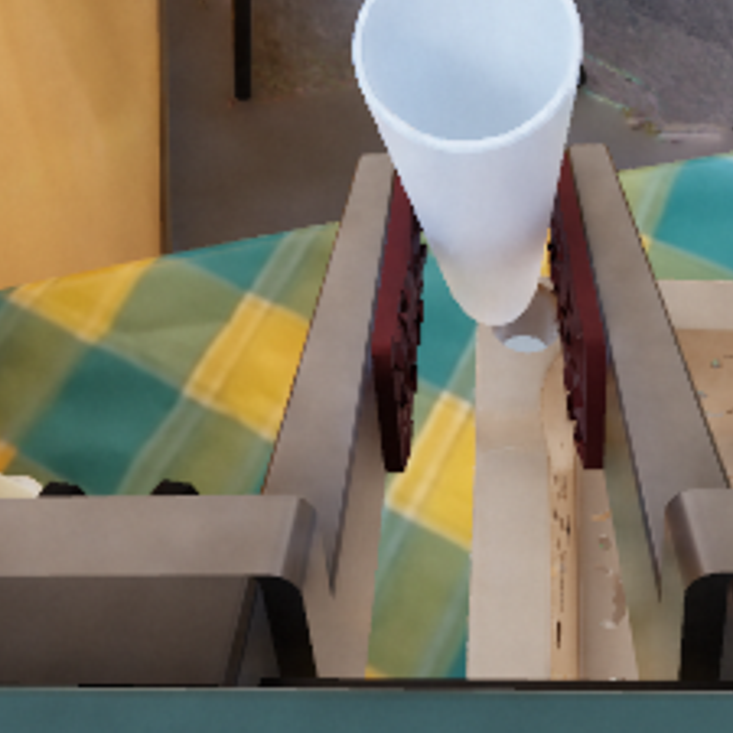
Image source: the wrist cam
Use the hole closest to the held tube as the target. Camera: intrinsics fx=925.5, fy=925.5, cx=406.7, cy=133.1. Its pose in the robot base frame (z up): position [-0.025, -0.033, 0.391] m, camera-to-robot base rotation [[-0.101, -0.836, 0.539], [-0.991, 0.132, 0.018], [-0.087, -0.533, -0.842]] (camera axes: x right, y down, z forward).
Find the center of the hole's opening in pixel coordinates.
(526, 315)
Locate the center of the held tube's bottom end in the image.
(494, 287)
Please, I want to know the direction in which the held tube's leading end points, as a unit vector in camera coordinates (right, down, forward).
[0.11, 0.32, 0.94]
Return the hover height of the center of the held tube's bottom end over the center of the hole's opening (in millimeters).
16.2 mm
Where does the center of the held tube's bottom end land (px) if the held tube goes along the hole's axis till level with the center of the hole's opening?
(494, 316)
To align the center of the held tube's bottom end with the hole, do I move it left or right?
Right
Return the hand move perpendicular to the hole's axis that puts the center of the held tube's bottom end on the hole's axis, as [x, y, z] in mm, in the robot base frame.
[-0.6, -6.7, 0.0]
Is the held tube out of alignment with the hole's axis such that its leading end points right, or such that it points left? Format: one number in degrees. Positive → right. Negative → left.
0
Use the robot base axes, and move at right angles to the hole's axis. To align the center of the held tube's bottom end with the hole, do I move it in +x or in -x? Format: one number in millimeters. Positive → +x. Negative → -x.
-0.6
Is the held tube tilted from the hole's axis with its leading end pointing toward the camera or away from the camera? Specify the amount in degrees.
Away, 14°
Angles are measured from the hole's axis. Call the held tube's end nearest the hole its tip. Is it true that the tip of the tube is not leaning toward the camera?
Yes
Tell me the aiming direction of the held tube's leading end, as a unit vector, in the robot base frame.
[0.23, -0.05, -0.97]
